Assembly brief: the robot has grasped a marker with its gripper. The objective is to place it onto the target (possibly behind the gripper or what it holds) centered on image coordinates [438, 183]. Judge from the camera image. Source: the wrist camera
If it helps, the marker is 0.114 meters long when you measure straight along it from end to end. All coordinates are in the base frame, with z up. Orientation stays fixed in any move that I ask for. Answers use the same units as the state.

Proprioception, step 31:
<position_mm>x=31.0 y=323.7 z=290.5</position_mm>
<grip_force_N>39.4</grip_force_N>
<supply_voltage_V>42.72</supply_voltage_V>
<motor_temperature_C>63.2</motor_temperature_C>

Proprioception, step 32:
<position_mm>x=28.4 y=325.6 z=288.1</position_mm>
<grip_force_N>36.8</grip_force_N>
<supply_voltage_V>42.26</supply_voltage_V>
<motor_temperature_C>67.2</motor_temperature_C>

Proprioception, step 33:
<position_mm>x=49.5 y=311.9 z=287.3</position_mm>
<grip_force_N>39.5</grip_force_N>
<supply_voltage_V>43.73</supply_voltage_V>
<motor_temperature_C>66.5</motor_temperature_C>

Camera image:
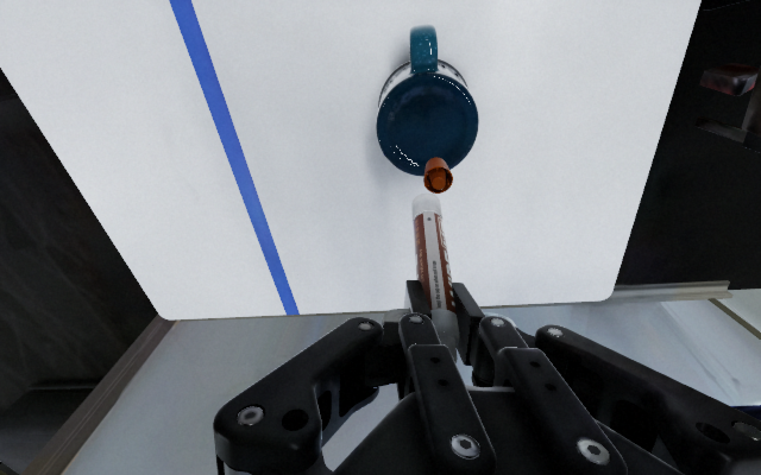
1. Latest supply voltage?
43.73 V
